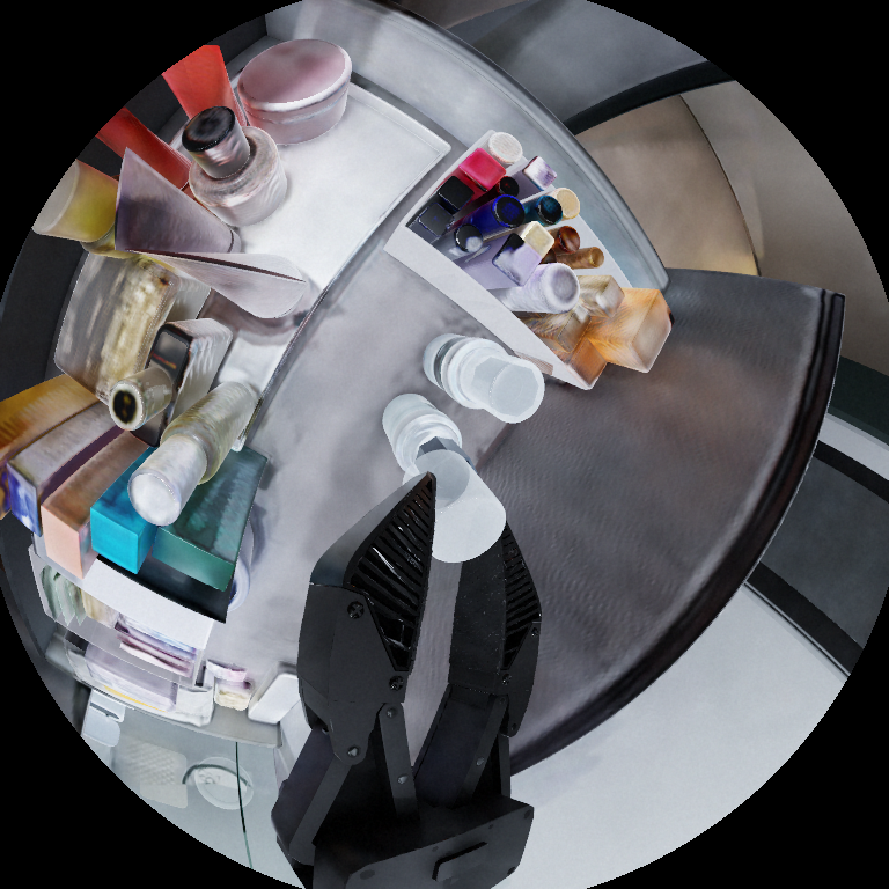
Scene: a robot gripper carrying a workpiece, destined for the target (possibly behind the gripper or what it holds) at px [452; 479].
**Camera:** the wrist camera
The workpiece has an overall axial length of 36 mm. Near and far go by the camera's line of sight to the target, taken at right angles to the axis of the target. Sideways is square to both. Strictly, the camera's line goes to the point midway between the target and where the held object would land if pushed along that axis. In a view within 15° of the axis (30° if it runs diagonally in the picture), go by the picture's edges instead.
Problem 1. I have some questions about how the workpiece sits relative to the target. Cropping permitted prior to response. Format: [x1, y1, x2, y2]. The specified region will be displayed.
[340, 420, 500, 580]
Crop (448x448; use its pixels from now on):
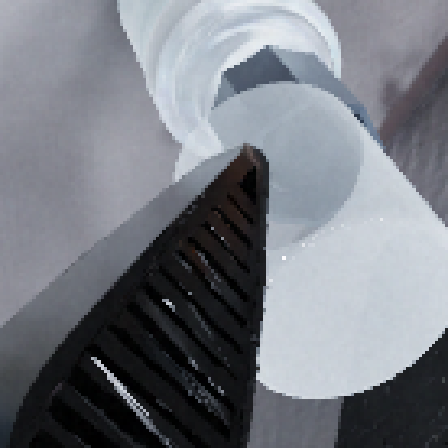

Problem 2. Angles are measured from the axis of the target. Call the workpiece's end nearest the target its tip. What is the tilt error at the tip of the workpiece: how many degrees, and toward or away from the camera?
2° toward the camera

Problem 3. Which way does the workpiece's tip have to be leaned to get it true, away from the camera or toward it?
Away

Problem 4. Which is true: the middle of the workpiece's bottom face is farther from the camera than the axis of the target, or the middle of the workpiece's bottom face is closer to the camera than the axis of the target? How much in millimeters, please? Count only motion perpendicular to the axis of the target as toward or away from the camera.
Closer, 10.7 mm
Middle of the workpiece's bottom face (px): (271, 172)
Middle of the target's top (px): (315, 164)
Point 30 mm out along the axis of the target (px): (386, 260)
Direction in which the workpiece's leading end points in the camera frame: [-0.33, -0.43, 0.84]
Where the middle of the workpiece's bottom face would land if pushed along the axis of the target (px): (253, 144)
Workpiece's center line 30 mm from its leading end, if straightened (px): (341, 280)
